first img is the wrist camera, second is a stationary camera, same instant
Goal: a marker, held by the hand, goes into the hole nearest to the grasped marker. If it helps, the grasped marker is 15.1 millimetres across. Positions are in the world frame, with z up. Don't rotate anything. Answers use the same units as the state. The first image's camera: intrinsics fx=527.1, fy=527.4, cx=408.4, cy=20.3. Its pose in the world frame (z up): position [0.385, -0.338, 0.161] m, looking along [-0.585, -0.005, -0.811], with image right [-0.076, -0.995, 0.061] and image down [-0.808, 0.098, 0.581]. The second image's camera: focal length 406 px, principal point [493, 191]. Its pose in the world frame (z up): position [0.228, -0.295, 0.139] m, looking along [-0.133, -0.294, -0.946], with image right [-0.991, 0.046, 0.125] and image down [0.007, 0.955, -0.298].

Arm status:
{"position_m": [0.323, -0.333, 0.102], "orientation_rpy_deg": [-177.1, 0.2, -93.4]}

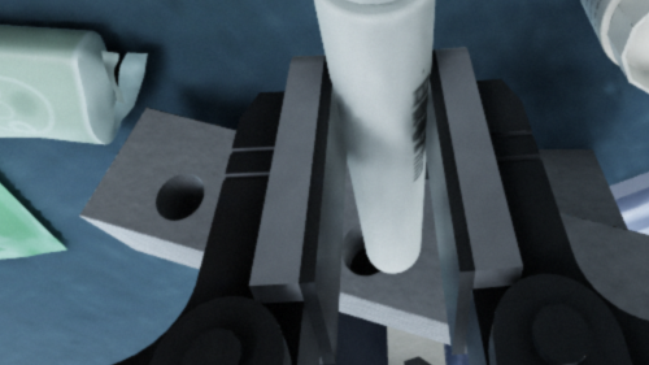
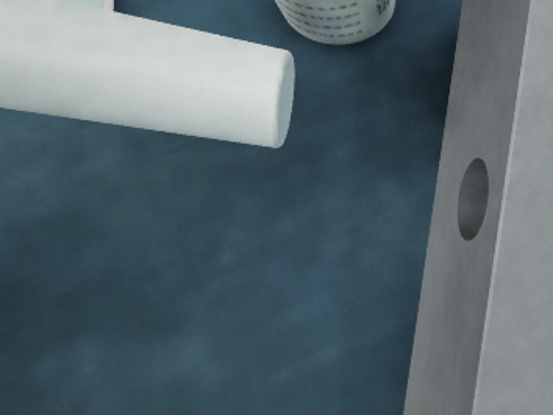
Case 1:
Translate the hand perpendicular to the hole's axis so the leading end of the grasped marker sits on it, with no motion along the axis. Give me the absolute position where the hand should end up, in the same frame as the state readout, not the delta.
[0.326, -0.324, 0.095]
